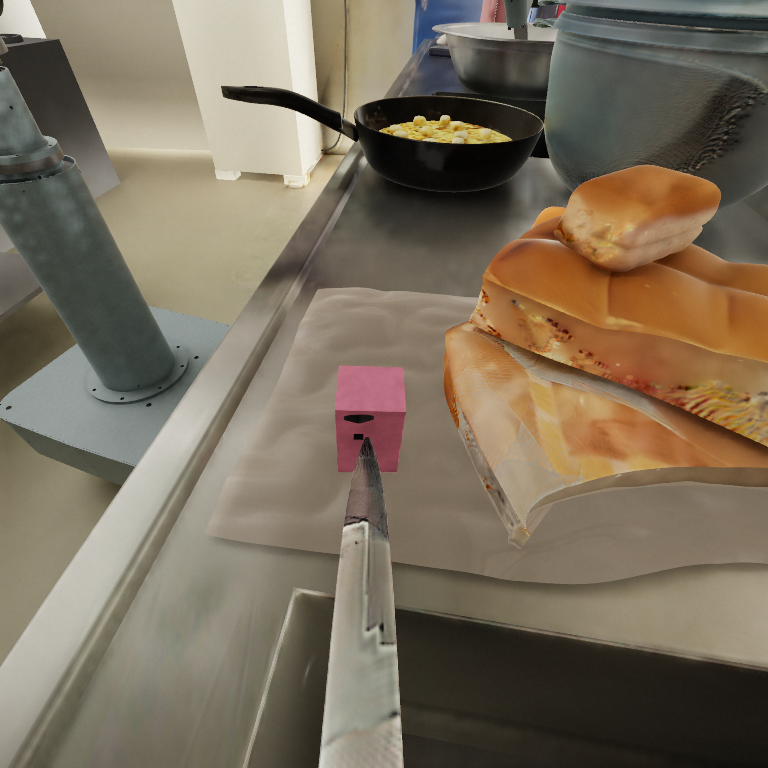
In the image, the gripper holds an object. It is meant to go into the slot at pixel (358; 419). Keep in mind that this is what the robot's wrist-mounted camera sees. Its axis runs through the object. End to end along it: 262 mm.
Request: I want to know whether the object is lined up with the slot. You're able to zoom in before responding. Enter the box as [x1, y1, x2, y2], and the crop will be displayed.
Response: [310, 400, 410, 500]
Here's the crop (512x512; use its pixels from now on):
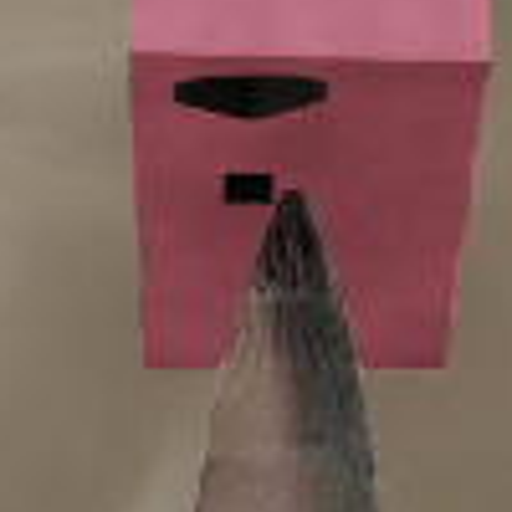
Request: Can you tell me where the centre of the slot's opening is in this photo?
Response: (250, 97)
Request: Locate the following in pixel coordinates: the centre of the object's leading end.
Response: (294, 195)
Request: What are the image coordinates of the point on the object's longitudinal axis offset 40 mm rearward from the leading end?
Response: (289, 458)
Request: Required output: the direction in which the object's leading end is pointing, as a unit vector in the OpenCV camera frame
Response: [-0.03, -0.43, 0.90]
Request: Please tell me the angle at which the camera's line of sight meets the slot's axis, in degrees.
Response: 51 degrees
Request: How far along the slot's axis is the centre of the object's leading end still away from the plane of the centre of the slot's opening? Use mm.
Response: 7.3 mm
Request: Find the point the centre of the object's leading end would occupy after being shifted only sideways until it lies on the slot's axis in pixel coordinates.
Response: (247, 155)
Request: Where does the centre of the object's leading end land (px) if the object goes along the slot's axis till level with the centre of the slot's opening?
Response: (295, 138)
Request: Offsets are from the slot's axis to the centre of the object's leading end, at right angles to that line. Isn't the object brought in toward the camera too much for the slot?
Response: No
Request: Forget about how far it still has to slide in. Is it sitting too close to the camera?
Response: No
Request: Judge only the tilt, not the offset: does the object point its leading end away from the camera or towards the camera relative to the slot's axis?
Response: away
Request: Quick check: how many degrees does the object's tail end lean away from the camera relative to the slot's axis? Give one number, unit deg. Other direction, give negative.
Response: -21
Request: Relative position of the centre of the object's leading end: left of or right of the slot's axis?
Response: right
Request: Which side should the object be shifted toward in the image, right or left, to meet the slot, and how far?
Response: Left, 4.8 mm
